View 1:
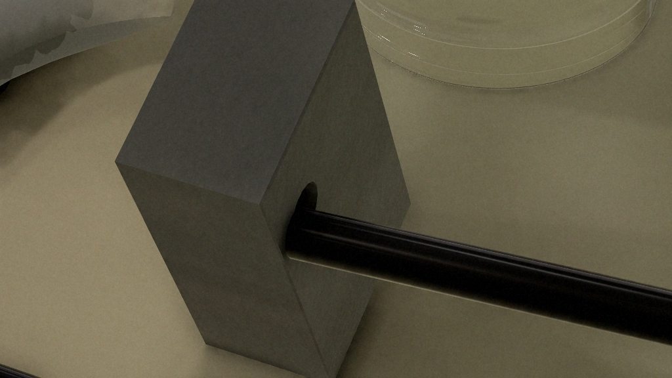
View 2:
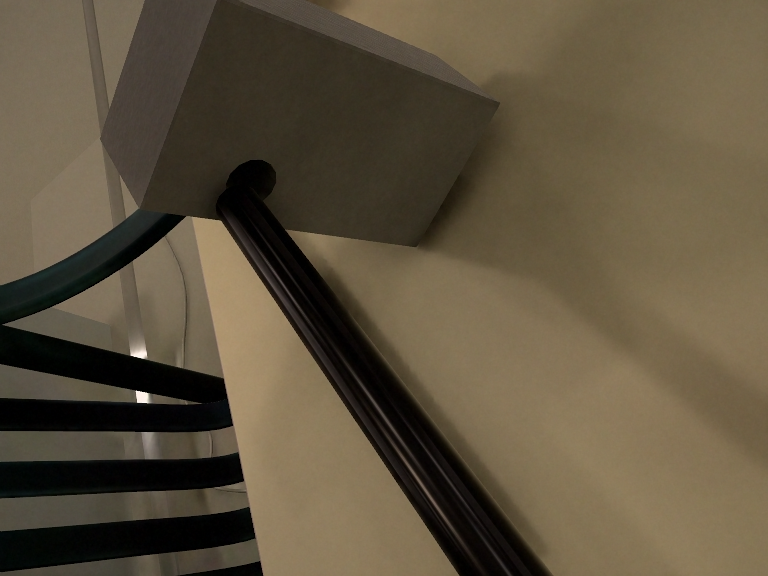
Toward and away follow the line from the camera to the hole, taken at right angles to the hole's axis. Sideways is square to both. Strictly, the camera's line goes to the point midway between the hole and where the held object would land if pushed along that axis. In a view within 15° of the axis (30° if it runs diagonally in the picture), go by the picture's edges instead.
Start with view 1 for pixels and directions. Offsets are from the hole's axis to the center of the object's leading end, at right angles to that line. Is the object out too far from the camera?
No
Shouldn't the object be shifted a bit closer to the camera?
No
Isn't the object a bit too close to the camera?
Yes
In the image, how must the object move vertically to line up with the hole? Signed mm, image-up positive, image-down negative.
+5.0 mm
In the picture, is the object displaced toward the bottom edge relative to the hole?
Yes
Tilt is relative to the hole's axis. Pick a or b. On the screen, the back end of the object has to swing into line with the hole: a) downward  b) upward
a
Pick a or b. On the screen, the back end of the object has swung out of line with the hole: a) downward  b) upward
b
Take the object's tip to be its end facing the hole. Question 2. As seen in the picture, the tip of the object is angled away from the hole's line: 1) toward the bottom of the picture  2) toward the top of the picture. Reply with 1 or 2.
1
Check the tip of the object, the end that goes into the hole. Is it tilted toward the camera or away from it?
Away from it
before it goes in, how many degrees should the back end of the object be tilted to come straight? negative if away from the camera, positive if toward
-2.1°
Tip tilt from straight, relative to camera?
2.1° away from the camera.
